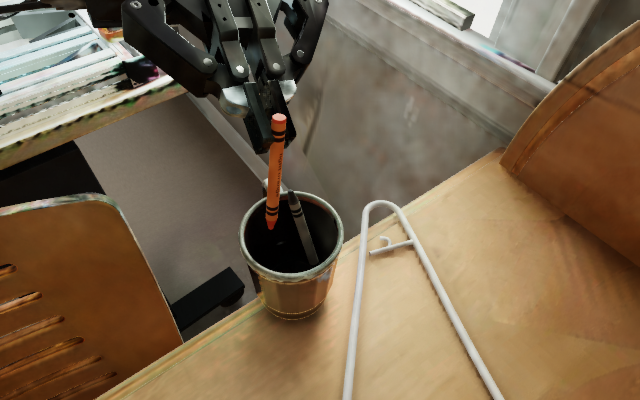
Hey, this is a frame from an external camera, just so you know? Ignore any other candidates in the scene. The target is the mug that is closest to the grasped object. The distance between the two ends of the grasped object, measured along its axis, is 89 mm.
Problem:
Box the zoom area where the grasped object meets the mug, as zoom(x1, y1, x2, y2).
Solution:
zoom(130, 140, 360, 370)
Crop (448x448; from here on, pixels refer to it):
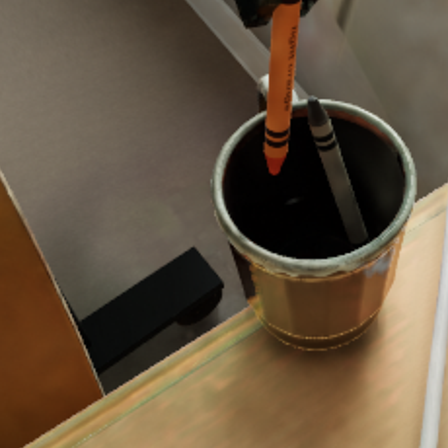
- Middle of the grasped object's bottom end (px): x=274, y=172
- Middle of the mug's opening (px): x=313, y=176
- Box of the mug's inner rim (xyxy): [220, 105, 407, 258]
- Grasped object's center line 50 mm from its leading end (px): x=282, y=63
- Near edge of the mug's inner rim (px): x=321, y=259
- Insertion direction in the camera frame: [-0.04, 0.63, 0.77]
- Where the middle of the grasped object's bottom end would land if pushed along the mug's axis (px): x=274, y=173
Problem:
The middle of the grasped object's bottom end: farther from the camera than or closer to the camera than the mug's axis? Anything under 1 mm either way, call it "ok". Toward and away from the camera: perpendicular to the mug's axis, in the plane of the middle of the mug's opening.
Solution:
Farther
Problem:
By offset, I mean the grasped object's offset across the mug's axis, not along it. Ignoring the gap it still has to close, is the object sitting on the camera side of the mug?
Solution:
No
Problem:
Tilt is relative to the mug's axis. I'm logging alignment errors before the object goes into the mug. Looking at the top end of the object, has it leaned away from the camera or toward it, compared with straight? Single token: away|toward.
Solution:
away
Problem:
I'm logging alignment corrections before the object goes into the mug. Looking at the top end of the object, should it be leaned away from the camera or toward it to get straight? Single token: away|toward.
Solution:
toward
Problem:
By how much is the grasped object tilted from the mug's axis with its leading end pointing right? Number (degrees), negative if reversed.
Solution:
-7
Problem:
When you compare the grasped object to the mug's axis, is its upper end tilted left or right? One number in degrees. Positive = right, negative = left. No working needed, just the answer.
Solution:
7
